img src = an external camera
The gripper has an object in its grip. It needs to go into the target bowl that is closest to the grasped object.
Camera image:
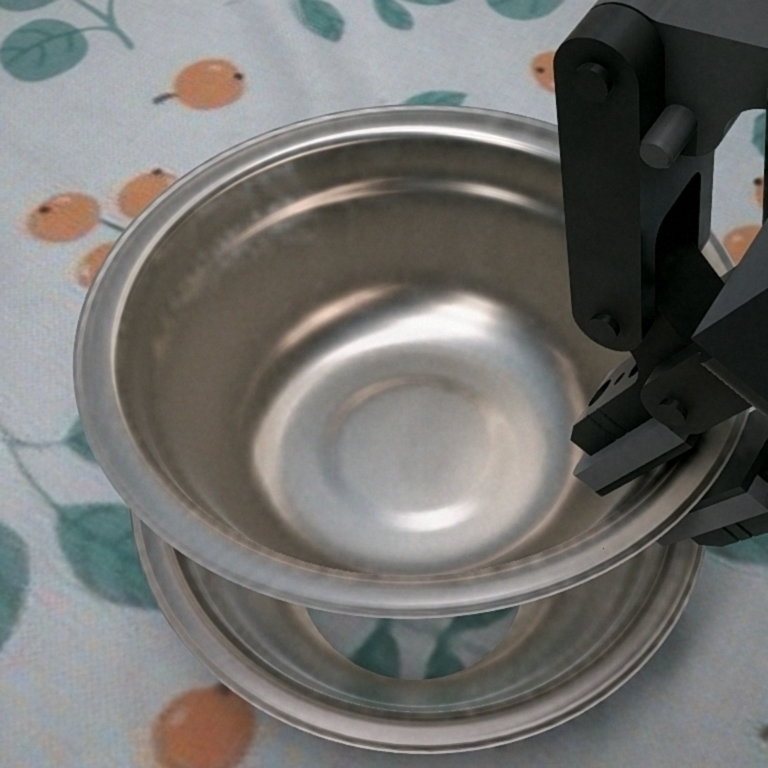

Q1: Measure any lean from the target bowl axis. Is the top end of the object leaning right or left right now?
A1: Left
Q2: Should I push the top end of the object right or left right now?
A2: Right
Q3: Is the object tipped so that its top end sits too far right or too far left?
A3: left
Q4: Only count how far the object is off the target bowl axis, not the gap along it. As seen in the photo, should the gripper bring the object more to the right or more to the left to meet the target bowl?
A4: It should bring it more to the right.
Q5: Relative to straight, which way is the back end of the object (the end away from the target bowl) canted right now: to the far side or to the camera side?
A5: Far side
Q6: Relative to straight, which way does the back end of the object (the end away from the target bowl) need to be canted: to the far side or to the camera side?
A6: Camera side
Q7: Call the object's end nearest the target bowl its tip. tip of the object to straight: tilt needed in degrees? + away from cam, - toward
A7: +5°
